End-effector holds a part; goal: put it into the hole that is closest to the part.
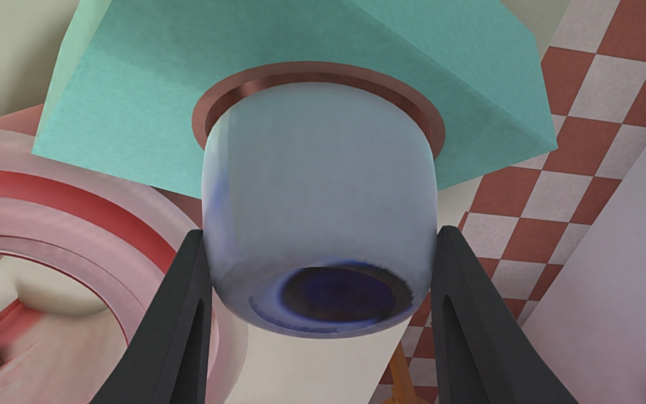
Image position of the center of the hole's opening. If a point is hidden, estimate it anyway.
[319, 149]
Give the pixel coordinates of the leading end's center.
[319, 178]
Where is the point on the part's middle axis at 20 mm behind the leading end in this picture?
[320, 238]
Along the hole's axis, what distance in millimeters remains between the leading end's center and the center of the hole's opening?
9.4 mm
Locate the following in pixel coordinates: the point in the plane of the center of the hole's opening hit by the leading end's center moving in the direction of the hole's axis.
[320, 148]
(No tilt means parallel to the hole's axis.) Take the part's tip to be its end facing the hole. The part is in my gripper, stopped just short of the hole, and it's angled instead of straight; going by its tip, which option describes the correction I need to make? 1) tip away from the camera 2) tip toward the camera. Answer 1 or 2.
2
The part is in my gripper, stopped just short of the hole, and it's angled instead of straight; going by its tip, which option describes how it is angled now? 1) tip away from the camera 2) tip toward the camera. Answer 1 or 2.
1
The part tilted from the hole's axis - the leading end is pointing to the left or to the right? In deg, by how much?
left, 1°
